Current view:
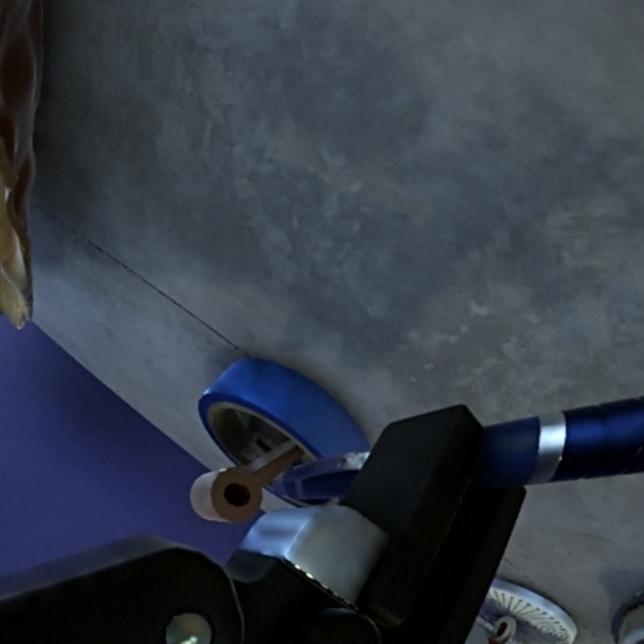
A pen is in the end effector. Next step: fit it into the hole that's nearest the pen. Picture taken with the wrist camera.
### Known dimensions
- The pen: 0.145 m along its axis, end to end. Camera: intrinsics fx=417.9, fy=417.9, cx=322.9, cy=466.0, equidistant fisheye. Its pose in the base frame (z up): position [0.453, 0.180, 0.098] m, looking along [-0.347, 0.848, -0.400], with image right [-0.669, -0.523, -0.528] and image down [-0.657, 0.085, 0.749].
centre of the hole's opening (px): (237, 494)
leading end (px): (278, 485)
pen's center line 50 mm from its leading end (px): (370, 473)
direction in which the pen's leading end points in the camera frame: [-0.53, 0.10, 0.84]
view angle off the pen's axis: 26 degrees
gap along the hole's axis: 55.7 mm
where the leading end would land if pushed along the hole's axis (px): (227, 490)
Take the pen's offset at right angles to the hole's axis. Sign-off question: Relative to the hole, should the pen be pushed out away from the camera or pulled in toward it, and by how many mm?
Out away from the camera, 4.9 mm
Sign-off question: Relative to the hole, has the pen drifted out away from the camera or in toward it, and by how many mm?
In toward the camera, 4.9 mm
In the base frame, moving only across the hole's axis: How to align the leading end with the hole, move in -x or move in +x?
-x
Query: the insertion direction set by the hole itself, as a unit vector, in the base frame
[0.00, 1.00, 0.00]
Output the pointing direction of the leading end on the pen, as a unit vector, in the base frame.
[0.00, 1.00, 0.01]
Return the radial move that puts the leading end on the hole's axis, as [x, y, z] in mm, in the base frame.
[-5.0, 0.0, -1.9]
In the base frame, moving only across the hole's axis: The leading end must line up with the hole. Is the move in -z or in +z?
-z
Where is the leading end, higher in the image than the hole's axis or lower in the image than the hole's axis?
higher
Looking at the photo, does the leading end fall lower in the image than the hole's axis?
no
